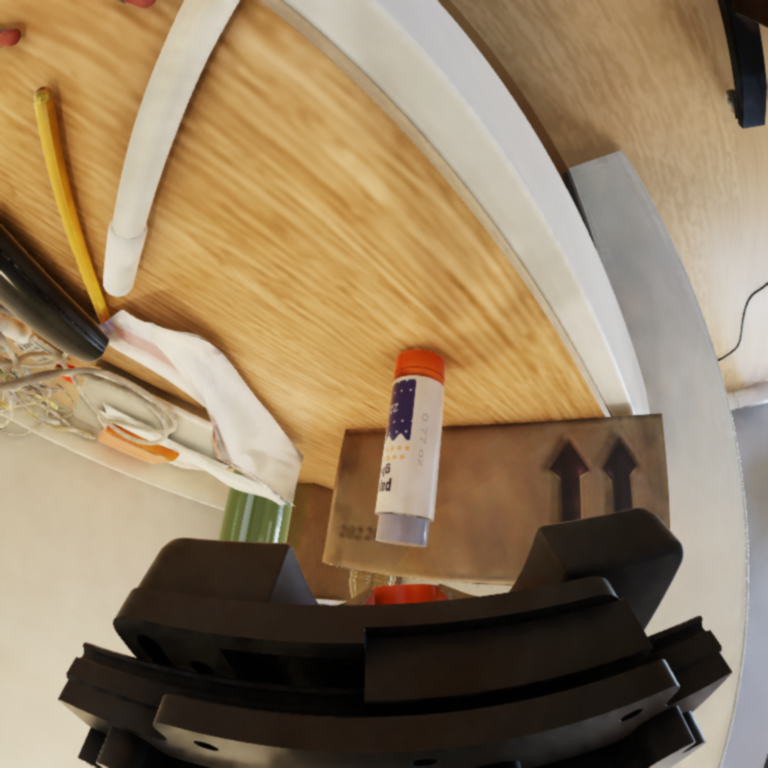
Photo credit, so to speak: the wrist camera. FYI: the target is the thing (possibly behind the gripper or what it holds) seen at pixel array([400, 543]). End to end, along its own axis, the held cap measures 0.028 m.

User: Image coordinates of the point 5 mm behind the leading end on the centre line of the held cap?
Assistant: (405, 599)

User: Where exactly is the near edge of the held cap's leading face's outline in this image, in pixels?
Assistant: (405, 584)

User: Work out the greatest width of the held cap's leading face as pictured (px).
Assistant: 65 px

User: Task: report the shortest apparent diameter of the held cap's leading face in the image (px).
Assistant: 6 px

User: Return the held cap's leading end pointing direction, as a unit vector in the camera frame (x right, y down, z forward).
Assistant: [-0.02, -0.81, 0.58]

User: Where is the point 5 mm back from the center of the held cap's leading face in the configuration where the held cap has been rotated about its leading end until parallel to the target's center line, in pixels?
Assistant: (403, 599)

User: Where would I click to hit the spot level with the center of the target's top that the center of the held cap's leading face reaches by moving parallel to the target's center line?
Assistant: (411, 544)

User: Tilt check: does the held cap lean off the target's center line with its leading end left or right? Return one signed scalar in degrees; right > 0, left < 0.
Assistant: -10

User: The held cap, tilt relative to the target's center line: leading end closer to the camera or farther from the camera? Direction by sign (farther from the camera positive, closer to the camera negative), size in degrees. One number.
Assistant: 8

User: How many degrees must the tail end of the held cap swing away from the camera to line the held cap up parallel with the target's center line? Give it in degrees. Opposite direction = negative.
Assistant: 8

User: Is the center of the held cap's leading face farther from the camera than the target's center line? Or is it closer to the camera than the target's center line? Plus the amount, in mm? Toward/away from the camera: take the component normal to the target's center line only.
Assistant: Unclear from this view: somewhere between 14.0 mm closer and 13.0 mm farther. A closer look or another angle would help.
